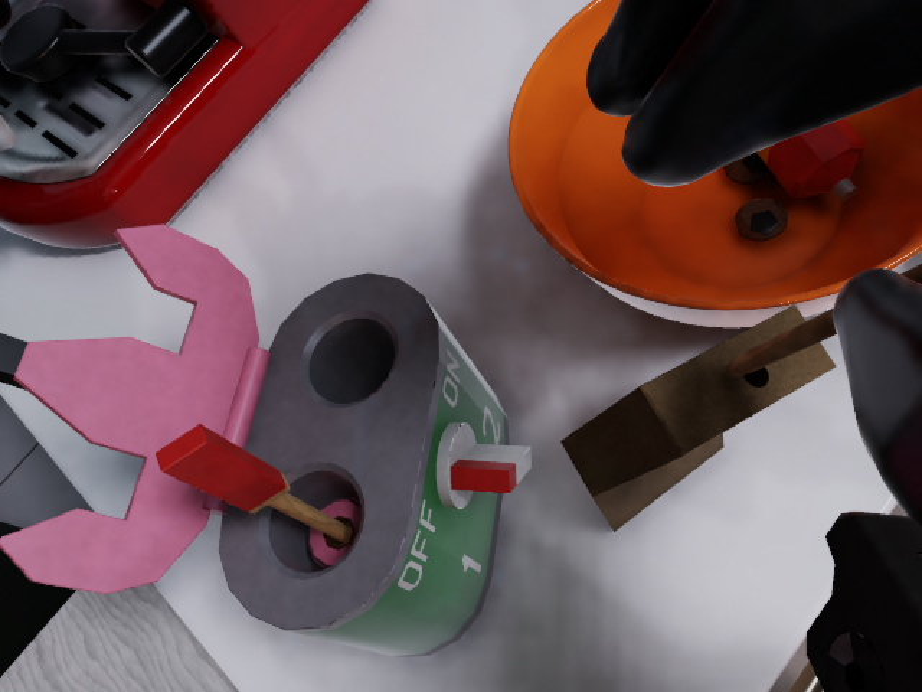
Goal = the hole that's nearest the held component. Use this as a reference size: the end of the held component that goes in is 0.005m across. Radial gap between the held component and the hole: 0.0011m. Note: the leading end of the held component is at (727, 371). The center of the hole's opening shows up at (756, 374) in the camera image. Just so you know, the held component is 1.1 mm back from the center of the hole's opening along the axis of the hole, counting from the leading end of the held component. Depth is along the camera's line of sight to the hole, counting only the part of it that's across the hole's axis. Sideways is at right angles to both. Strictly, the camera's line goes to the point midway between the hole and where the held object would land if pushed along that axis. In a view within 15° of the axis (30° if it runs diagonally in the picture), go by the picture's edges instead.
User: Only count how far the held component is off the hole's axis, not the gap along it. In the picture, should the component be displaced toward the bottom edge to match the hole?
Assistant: Yes

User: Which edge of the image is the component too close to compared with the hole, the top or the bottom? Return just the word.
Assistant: top

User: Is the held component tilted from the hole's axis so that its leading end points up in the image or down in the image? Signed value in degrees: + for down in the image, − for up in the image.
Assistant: -3

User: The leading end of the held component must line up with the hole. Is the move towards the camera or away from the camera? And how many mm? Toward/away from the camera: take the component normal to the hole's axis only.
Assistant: 7.7 mm away

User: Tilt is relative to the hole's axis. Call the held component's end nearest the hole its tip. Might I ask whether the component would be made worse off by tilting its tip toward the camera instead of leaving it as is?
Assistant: No

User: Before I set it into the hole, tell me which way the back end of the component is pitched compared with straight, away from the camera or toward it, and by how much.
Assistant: Toward the camera by 3°
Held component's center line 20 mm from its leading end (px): (774, 349)
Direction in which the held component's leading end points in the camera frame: [-0.20, 0.28, 0.94]
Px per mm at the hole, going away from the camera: 3.3
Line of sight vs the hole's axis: 38°
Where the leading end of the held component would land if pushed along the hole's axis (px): (725, 373)
